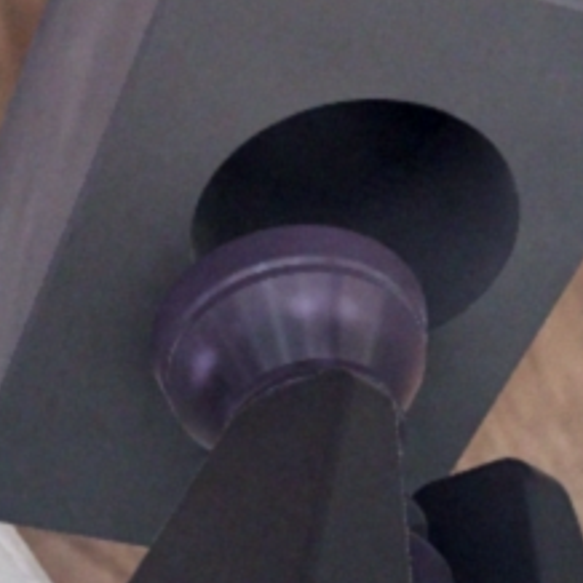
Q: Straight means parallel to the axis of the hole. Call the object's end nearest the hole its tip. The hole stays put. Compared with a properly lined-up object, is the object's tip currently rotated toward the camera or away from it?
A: The tip is rotated 1.5° away from the camera.

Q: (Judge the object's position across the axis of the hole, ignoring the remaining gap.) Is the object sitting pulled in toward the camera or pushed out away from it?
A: Pushed out away from the camera, 7.4 mm.

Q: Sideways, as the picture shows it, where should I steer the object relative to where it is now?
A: Further right

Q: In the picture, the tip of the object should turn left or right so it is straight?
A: right

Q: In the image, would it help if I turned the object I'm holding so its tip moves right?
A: Yes

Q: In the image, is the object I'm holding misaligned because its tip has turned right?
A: No
